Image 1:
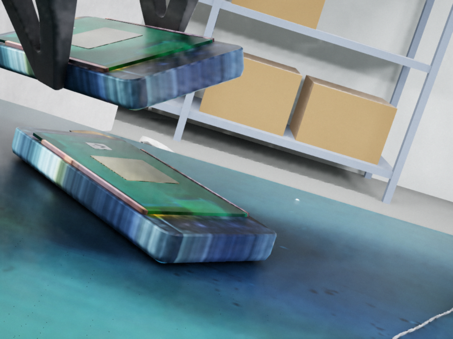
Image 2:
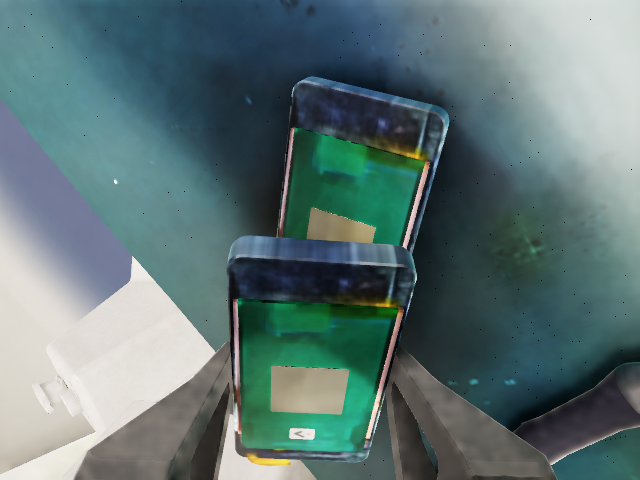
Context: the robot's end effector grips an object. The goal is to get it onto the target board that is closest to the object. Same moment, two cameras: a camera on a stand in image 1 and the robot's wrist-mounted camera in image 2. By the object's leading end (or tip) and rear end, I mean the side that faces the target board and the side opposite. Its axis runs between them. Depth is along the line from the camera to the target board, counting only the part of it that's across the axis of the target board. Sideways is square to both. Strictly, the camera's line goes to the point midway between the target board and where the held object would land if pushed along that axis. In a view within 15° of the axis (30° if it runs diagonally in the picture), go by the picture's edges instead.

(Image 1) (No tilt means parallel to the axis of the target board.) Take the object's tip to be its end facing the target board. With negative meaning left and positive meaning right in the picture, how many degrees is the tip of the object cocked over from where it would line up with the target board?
21°
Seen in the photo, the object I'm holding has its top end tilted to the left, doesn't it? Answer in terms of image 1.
Yes
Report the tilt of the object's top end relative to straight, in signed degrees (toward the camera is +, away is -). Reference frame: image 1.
+9°
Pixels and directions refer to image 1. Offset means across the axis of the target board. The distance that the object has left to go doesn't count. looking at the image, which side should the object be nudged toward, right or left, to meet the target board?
right
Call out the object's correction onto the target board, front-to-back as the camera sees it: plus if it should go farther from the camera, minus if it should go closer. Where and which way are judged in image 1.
-21 mm
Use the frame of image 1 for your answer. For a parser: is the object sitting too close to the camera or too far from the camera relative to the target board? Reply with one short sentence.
It is too far from the camera.
